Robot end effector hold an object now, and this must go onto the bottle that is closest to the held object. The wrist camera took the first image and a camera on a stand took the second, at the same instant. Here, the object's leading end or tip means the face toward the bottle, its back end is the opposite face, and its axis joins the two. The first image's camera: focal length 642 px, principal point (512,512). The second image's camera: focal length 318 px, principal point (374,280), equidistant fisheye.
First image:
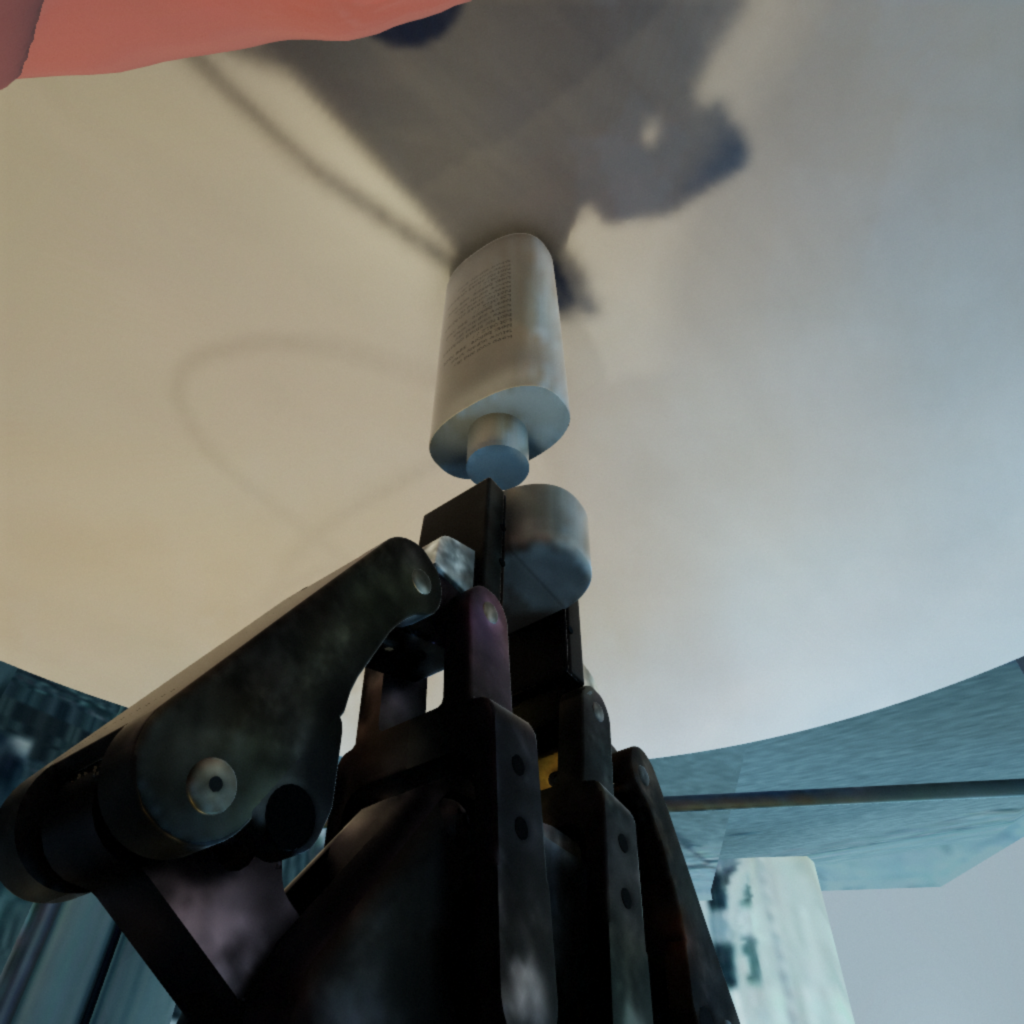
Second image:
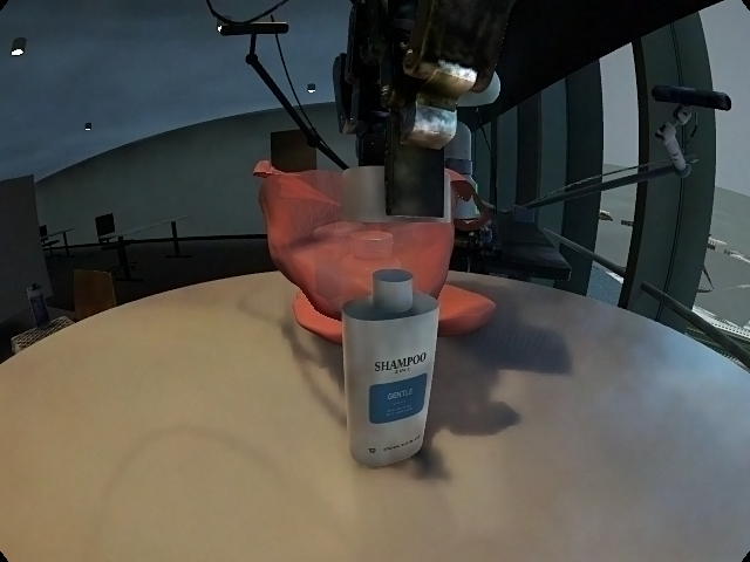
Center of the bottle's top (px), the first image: (497,468)
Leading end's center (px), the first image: (505,538)
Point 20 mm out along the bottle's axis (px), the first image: (497,521)
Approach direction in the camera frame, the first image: [-0.01, -0.74, 0.67]
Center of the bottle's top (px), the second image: (392,275)
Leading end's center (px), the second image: (397,221)
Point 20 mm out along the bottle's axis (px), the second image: (393,230)
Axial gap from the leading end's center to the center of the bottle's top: 24.0 mm
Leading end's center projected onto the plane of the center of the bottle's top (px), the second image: (396,277)
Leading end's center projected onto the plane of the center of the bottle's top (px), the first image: (504,473)

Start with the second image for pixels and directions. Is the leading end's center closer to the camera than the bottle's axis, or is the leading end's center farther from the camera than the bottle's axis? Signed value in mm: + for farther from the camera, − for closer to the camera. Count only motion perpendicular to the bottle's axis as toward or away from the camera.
-2.5

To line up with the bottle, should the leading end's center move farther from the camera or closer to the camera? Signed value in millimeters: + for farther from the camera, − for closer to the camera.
+2.5

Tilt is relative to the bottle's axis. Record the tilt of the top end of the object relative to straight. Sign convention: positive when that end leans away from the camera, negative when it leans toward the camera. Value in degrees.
8°

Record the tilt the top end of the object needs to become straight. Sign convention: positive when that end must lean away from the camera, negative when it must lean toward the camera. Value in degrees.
-8°

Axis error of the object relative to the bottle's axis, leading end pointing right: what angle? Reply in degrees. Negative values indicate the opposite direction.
+1

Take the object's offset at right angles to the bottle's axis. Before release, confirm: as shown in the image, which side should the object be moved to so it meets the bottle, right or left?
Left
